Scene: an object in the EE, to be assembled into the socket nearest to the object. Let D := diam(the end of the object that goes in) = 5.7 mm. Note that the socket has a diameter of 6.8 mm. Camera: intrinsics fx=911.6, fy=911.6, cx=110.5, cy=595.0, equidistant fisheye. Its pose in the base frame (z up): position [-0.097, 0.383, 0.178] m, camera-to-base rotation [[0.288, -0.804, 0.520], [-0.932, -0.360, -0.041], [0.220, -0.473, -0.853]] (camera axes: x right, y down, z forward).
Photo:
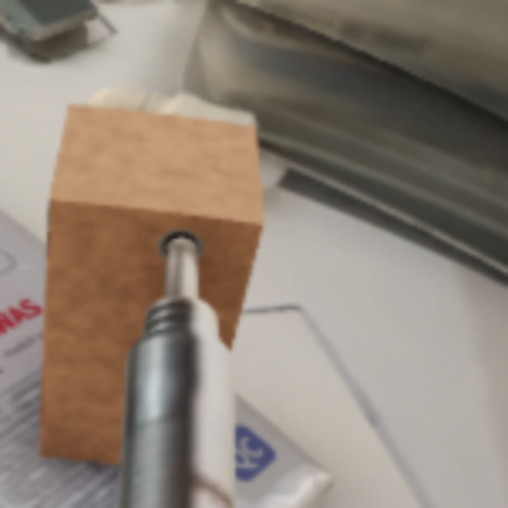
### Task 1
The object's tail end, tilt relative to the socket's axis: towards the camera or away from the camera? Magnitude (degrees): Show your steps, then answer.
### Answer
If it were straight, the object would be seen about 38° from end-on
It's seen about 44° from end-on
Its tail end leans 44 - 38 = 6° away from the camera, so its leading end points towards the camera
Answer: away, 6°

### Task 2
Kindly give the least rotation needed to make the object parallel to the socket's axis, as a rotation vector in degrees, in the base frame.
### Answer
[-1, 6, -2]

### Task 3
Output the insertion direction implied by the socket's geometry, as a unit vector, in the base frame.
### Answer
[0.97, 0.23, 0.00]

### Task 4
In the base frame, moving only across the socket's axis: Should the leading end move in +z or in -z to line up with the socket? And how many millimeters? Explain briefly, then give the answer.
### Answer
Move right ≈ -0.2 mm, along [0.22, -0.94, 0.26]
Move away from the camera ≈ 3.3 mm, along [0.06, -0.25, -0.97]
z: -0.2 × 0.26 + 3.3 × -0.97 = -3.3 mm
Answer: -z, 3.3 mm

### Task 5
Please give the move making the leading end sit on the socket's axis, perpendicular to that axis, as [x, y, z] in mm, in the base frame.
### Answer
[0.2, -0.7, -3.3]

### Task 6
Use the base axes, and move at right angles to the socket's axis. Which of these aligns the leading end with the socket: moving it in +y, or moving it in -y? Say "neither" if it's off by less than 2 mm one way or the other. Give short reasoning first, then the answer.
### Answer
Move right ≈ -0.2 mm, along [0.22, -0.94, 0.26]
Move away from the camera ≈ 3.3 mm, along [0.06, -0.25, -0.97]
y: -0.2 × -0.94 + 3.3 × -0.25 = -0.6 mm
Answer: neither

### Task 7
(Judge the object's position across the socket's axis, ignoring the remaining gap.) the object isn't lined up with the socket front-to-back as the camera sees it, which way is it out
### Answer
forward, toward the camera
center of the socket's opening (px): (180,247)
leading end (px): (181,248)
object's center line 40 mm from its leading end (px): (178,434)
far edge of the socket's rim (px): (180,261)
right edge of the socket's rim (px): (199,247)
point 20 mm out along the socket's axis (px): (178,320)
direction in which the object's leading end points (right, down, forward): [0.06, -0.91, 0.40]
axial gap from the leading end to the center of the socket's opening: 4.6 mm
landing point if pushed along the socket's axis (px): (182,232)
